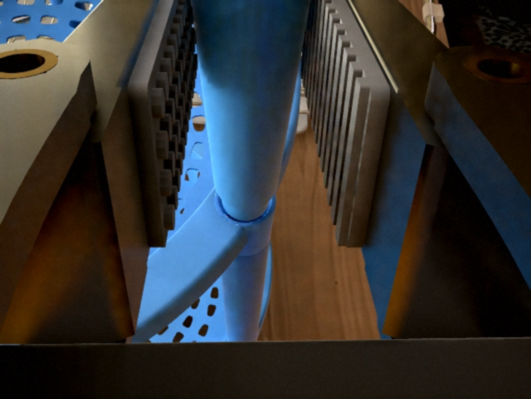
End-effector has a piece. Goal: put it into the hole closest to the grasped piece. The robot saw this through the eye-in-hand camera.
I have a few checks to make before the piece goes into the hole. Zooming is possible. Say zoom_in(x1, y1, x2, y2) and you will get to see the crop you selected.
zoom_in(140, 30, 360, 250)
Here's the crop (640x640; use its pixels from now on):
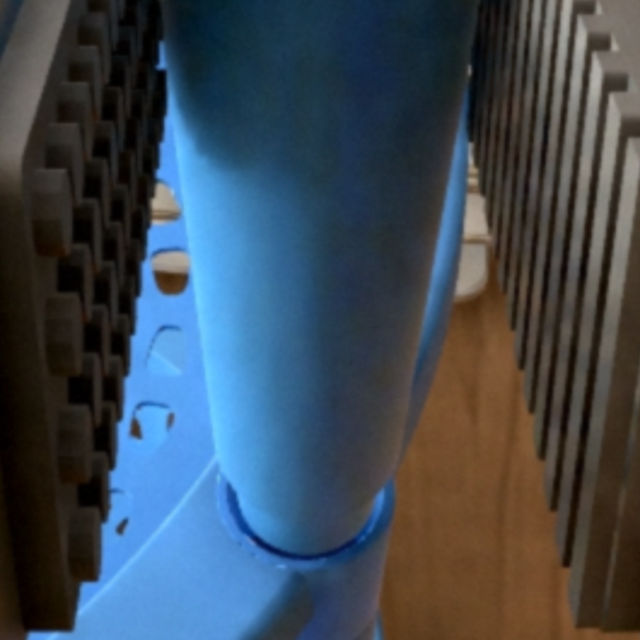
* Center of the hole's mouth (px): (305, 489)
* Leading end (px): (306, 490)
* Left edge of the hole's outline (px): (228, 487)
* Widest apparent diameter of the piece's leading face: 138 px
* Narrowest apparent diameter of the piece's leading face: 129 px
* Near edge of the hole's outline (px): (303, 559)
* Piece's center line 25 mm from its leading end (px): (308, 413)
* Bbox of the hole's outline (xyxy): [228, 423, 381, 559]
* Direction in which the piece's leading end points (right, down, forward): [-0.04, 0.34, 0.94]
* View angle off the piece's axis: 20°
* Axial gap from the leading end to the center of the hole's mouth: 3.1 mm
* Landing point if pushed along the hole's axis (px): (306, 502)
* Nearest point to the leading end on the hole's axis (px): (305, 477)
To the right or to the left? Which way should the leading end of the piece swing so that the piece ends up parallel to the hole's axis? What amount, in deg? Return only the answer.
0°
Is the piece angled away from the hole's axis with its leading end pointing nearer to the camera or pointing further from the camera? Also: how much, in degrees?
Further, 8°
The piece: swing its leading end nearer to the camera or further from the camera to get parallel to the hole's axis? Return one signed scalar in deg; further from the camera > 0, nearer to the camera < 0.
-8
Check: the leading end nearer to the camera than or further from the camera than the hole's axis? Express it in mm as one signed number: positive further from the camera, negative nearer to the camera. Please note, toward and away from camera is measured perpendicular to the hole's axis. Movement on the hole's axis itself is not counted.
-1.8
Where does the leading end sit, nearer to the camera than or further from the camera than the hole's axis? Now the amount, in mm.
Nearer, 1.8 mm
